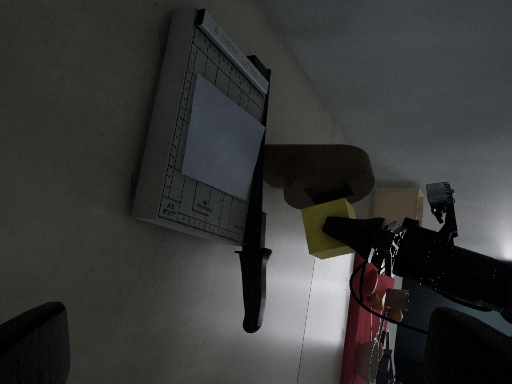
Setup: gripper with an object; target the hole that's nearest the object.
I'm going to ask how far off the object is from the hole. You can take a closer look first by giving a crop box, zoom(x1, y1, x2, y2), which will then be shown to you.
zoom(250, 130, 380, 260)
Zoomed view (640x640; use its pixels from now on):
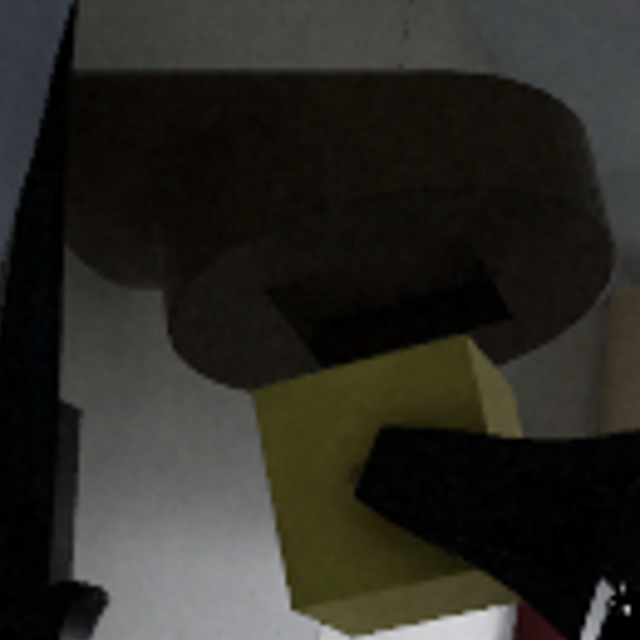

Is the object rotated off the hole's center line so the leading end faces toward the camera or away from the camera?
Toward

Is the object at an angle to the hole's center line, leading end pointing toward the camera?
Yes

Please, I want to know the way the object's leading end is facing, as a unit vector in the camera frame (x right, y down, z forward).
[-0.15, -0.93, 0.33]

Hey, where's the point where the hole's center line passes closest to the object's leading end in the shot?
(413, 420)

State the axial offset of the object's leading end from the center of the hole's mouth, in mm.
37.5

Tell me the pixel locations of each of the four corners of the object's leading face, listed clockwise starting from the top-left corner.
(250, 388), (466, 332), (511, 384), (311, 434)

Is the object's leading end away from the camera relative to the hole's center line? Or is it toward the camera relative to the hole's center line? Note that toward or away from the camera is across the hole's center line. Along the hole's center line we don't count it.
Toward

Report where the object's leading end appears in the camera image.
(384, 386)

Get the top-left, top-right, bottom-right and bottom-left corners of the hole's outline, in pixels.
(261, 289), (466, 232), (513, 318), (323, 368)

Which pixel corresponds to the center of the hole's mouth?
(390, 304)

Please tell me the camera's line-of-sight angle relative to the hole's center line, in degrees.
64

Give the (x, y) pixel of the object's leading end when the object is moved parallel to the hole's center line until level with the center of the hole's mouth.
(361, 266)

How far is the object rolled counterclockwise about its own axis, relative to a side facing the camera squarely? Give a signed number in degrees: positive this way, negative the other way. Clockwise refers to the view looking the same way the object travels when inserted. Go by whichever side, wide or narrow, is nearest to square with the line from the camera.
11
